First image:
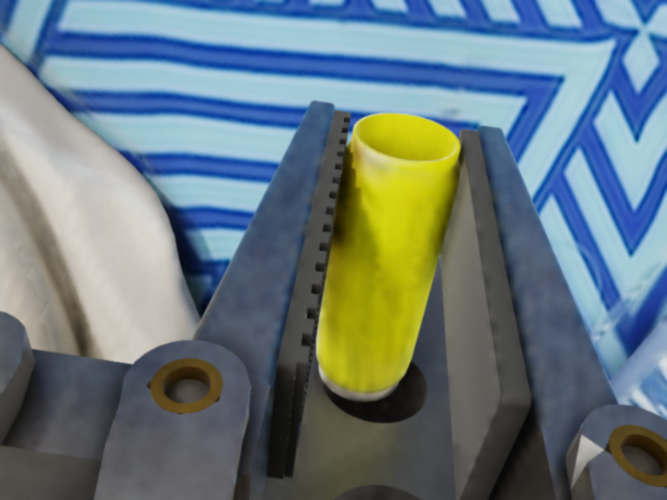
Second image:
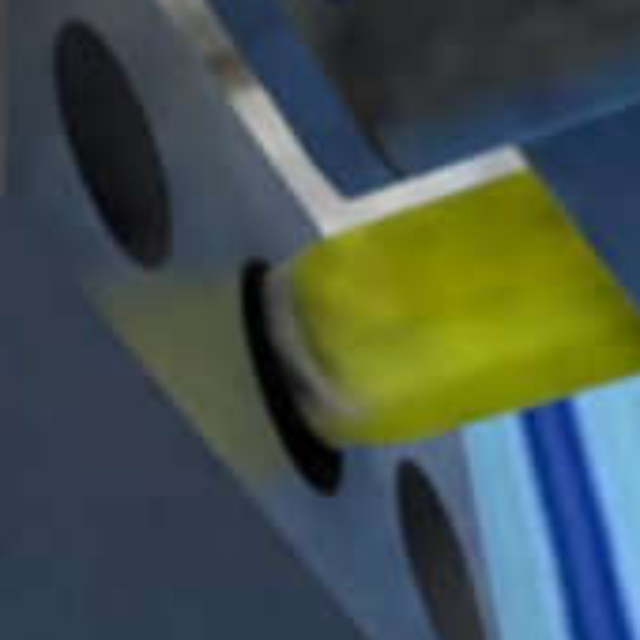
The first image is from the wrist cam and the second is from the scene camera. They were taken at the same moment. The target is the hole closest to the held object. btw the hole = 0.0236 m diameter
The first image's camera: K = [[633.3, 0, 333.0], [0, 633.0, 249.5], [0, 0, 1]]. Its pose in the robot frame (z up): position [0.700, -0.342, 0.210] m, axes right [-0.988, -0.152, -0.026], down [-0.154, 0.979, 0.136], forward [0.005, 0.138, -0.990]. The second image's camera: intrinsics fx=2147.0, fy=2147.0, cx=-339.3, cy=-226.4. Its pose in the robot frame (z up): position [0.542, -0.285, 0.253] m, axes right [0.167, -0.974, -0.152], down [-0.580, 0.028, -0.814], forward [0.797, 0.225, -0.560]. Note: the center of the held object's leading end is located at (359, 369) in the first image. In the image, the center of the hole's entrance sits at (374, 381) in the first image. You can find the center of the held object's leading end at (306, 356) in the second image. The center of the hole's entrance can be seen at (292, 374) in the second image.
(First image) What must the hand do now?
Tilt the held object's rear end 4 deg away from the camera, pivoting on its leading end. Shift the held object 3.8 mm right and 1.7 mm toward the camera. Then push it straight in.
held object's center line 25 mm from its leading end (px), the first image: (376, 283)
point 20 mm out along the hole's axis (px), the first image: (390, 310)
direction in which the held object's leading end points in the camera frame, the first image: [-0.11, 0.80, 0.59]
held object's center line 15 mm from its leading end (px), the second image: (448, 311)
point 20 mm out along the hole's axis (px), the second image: (492, 323)
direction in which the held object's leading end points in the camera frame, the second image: [-0.78, 0.42, 0.46]
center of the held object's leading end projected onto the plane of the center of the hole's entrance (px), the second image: (298, 358)
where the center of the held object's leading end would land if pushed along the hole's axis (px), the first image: (358, 371)

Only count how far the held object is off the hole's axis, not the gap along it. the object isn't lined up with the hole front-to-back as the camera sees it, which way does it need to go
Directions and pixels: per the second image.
forward, toward the camera

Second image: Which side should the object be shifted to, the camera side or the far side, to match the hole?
The camera side, 4.0 mm.
